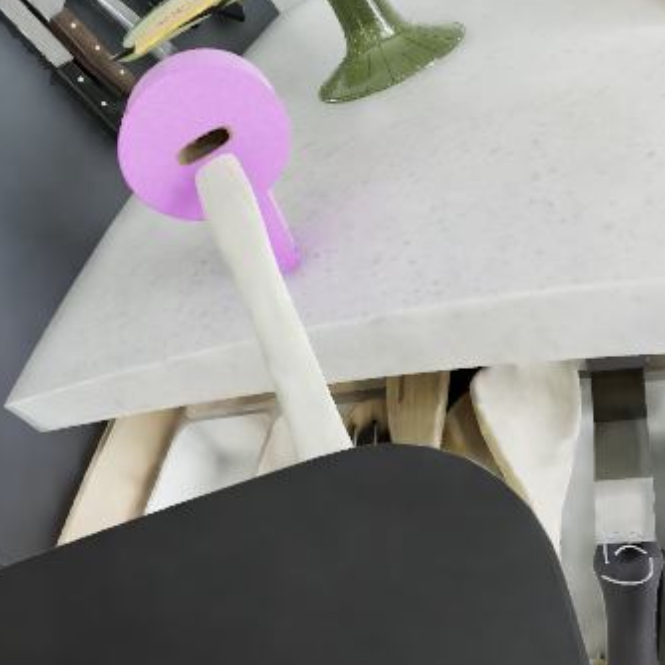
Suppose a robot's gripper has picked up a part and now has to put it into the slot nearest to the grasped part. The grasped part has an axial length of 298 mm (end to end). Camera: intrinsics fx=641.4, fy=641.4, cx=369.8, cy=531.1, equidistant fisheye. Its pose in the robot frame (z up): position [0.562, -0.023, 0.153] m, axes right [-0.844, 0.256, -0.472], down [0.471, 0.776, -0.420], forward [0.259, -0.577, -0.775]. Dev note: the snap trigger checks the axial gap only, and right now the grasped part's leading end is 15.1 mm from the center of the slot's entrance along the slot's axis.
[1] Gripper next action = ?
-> Tilt the part's rear end 5.2° left and 14.2° toward the camera, pivoting on its leading end. Shift the part 3 mm left and 4 mm toward the camera. Then slide it straight in.
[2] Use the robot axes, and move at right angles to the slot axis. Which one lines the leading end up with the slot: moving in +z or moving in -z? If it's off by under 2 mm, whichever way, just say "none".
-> +z
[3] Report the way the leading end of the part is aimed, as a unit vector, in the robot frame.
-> [-0.03, -0.97, 0.26]
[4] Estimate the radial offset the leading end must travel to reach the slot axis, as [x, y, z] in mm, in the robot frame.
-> [0.5, 0.0, 4.4]
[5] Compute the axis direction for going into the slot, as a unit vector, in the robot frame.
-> [0.00, -1.00, 0.00]
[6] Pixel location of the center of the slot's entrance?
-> (204, 145)
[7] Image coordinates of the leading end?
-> (213, 163)
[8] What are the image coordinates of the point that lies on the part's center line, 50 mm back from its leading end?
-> (239, 235)
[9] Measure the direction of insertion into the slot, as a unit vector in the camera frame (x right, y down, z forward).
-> [-0.26, -0.78, 0.58]
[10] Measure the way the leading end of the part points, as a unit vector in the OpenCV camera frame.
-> [-0.34, -0.87, 0.35]
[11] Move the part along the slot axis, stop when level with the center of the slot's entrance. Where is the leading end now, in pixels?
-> (211, 152)
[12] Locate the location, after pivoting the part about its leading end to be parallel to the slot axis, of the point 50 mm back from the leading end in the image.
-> (222, 209)
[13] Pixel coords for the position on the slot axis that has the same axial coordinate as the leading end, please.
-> (206, 156)
